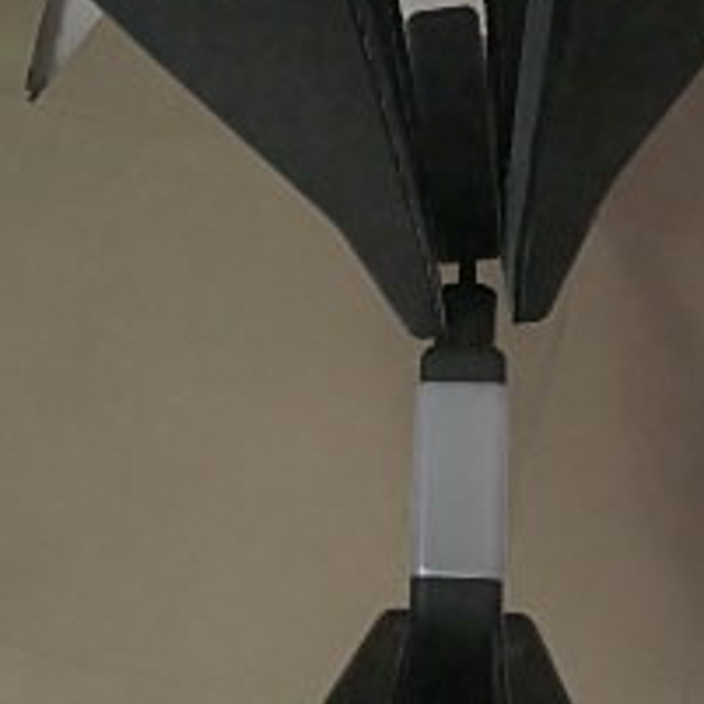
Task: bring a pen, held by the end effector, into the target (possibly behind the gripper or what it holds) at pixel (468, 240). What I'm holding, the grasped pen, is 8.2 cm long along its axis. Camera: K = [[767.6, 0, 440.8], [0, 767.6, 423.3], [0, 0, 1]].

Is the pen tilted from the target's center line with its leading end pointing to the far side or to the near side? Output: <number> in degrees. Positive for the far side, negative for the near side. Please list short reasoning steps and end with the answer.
If it were straight, the pen would be seen about 59° from end-on
It's seen about 63° from end-on
Its rear end leans 63 - 59 = 4° to the far side, so its leading end points to the near side
Answer: -4

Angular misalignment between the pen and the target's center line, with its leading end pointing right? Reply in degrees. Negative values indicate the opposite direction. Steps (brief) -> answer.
Leading end at (468, 253)
50 mm back along its center line: (457, 581)
If it were straight, that would be at (507, 578)
The difference has a component of 51.3 px left
At about 7.29 px/mm, that's 51.3 / 7.29 = 7.0 mm
Its rear end leans asin(7.0 / 50) = 8° that way, so its leading end points right
Answer: 8
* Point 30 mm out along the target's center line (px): (491, 422)
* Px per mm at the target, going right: 6.4
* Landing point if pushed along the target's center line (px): (466, 242)
